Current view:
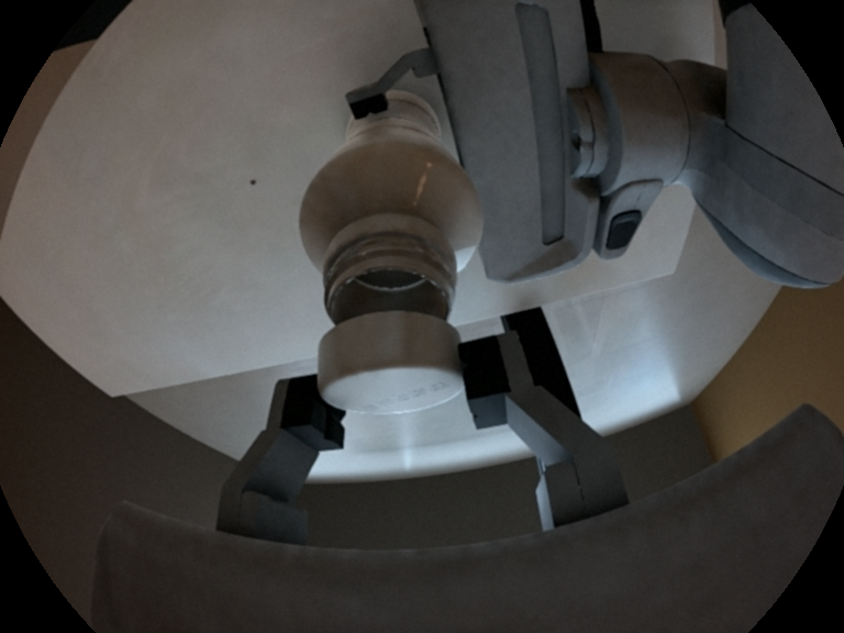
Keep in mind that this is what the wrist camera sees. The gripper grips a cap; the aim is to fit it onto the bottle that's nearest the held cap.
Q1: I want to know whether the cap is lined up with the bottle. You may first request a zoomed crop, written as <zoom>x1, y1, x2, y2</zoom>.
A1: <zoom>260, 200, 470, 410</zoom>
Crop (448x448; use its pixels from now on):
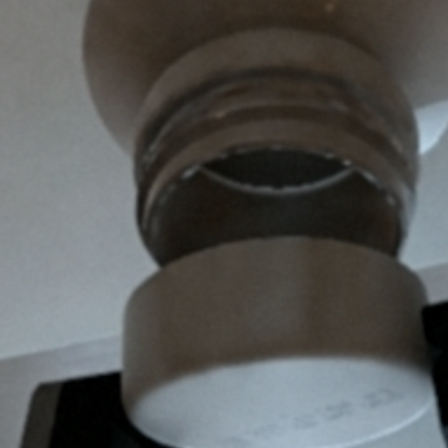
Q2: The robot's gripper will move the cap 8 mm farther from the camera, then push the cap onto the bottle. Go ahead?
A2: No. That move goes the wrong way. Tilt the cap's tail end 3° left and 9° closer to the camera, pivoting on its leading end. Move the cap 8 mm closer to the camera. Then push it straight on.
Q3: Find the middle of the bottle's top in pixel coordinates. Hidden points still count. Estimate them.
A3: (276, 243)
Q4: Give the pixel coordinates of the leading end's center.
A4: (276, 320)
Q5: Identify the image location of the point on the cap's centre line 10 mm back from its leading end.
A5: (282, 393)
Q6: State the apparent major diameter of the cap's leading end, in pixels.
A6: 304
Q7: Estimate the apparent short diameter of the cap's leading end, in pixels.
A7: 141
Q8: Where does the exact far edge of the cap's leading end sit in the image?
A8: (276, 376)
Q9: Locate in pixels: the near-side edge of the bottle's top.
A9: (277, 138)
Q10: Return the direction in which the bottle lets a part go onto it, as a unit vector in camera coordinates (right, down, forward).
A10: [-0.07, -0.75, 0.66]
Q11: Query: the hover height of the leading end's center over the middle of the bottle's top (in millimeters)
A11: 6
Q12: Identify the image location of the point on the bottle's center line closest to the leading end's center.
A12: (276, 282)
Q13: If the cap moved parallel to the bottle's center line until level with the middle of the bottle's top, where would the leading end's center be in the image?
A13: (276, 282)
